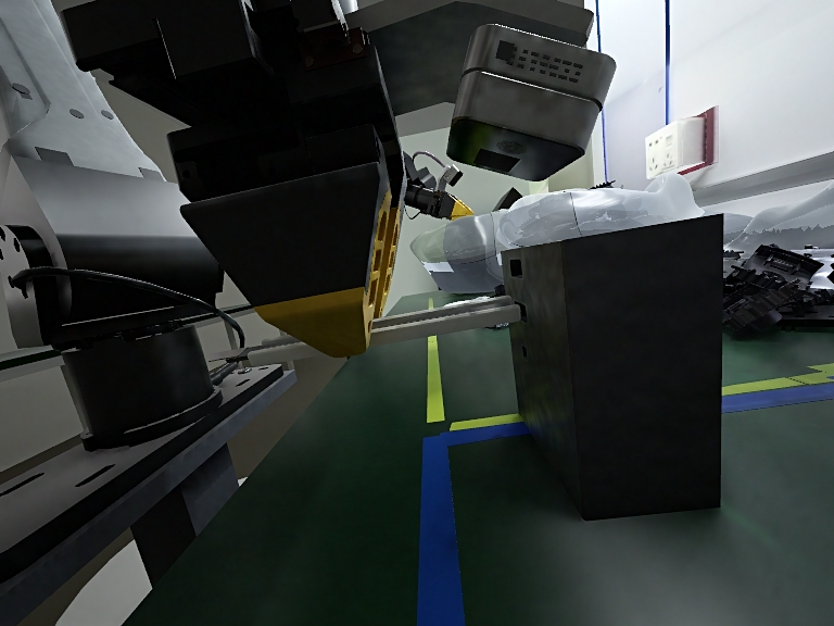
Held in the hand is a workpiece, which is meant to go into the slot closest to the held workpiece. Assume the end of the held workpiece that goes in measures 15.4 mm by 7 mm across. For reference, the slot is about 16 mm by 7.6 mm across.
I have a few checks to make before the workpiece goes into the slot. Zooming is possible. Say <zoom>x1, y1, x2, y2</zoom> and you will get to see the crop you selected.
<zoom>410, 210, 570, 370</zoom>
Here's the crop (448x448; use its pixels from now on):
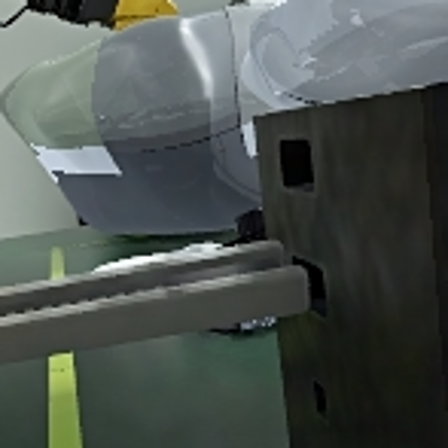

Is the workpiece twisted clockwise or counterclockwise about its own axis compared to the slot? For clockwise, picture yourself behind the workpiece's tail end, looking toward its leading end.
clockwise

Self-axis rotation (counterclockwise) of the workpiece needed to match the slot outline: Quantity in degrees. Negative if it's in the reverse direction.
12.3

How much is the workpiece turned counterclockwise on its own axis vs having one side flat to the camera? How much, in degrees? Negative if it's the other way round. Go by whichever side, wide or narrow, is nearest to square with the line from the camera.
-23.8

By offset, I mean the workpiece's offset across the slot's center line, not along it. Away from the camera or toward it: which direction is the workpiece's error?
Toward the camera.

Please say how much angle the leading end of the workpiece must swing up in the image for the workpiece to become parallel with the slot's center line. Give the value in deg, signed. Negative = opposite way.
-1.4

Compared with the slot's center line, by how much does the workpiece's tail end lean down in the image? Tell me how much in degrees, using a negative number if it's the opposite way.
1.4

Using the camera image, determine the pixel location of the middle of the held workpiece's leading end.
(295, 272)

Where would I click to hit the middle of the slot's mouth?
(308, 285)

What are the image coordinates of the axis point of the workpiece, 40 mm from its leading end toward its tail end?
(33, 319)

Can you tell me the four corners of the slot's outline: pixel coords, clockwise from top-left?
(290, 254), (323, 268), (328, 319), (295, 299)

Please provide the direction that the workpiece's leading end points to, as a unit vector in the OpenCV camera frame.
[0.98, -0.18, -0.08]

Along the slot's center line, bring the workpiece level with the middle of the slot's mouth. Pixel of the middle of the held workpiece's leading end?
(314, 270)

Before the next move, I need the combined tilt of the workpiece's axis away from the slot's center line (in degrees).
1.6 degrees
